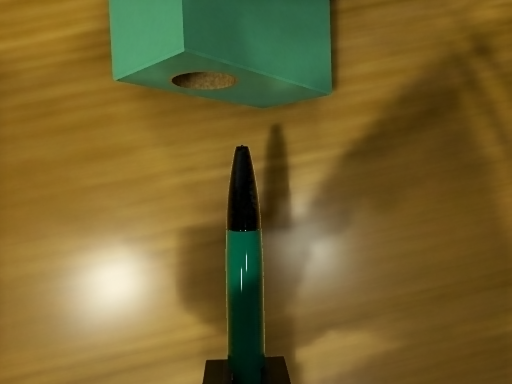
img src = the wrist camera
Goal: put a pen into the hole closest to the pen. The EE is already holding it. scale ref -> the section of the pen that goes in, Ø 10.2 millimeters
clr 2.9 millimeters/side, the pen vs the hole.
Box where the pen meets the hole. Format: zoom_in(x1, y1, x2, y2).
zoom_in(150, 40, 430, 320)
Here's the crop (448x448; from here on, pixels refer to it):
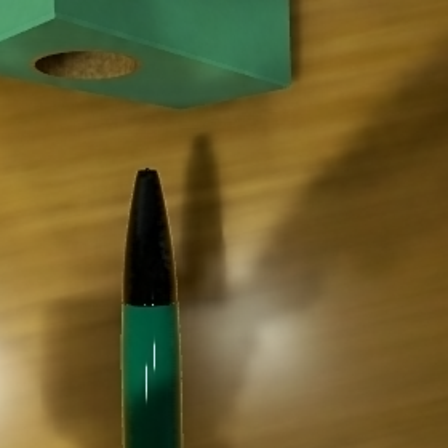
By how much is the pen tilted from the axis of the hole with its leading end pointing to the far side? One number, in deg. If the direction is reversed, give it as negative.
-1
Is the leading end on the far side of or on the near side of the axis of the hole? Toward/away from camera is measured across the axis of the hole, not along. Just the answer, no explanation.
far side
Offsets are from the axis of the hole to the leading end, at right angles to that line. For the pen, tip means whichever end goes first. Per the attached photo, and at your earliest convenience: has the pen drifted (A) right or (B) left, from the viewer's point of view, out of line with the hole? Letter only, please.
A
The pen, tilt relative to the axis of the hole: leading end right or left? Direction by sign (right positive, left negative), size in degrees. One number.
1
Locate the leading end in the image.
(147, 168)
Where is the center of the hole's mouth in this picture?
(86, 66)
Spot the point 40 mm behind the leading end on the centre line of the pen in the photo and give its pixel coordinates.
(152, 403)
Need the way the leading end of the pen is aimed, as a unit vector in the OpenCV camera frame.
[-0.02, -1.00, -0.05]
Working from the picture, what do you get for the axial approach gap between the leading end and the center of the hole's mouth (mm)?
16 mm
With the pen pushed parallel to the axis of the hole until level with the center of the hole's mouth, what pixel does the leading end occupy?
(143, 72)
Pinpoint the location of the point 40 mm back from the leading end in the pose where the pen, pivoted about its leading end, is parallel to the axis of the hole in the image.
(156, 404)
